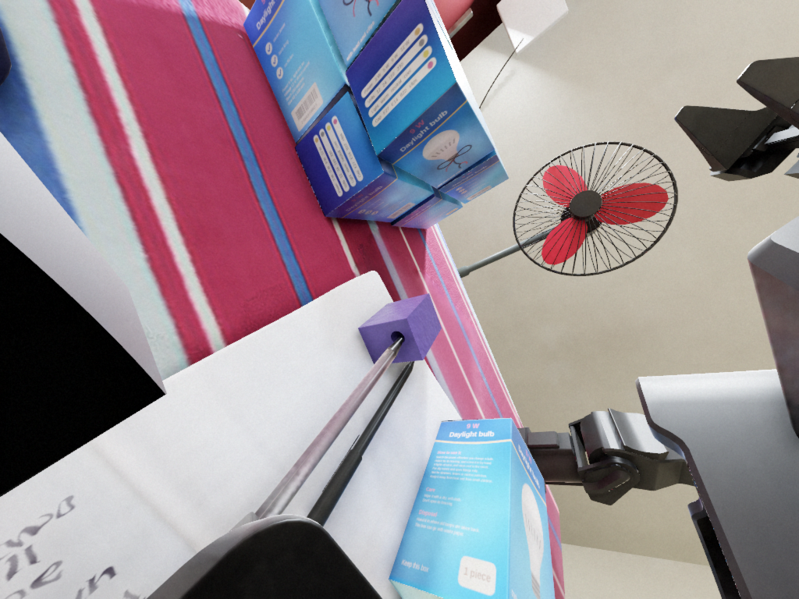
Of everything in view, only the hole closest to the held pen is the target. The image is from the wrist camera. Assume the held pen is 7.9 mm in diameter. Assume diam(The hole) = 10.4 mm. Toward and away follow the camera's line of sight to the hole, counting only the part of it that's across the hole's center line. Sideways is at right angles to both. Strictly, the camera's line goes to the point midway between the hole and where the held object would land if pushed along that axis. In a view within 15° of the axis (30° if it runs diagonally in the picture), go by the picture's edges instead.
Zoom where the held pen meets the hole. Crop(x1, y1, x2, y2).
crop(350, 300, 450, 400)
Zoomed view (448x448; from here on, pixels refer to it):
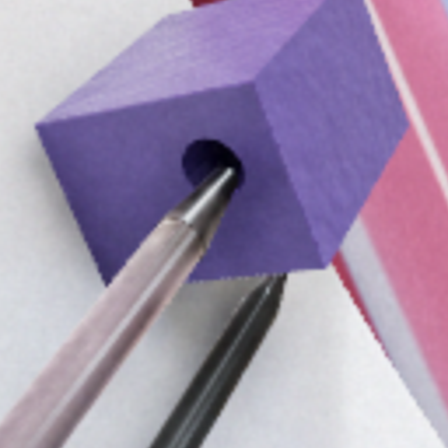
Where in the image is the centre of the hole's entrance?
(212, 169)
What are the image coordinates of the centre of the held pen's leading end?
(230, 174)
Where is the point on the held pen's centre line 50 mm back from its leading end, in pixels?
(49, 411)
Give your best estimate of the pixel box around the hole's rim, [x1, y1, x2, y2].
[182, 138, 244, 199]
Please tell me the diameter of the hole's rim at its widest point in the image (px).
68 px
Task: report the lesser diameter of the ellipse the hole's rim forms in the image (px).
53 px
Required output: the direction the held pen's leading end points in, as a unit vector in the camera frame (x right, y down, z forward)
[0.42, -0.41, 0.81]
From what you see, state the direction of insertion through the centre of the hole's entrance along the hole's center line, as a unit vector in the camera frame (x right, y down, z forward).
[0.41, -0.36, 0.84]
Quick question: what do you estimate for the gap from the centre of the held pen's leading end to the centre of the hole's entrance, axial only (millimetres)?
0.8 mm
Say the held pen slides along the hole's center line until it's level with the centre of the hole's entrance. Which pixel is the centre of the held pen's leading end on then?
(232, 172)
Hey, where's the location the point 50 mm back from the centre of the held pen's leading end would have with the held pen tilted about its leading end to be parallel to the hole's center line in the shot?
(54, 392)
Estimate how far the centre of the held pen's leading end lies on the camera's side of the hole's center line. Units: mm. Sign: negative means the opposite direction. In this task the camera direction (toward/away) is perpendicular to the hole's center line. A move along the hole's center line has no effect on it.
+2.0
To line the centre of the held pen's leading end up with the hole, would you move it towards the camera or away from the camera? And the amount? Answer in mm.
away, 2.0 mm
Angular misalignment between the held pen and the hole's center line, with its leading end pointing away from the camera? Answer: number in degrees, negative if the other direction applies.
-4
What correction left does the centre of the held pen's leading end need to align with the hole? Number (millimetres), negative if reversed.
+2.6
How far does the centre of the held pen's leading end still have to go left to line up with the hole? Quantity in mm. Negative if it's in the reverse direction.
+2.6
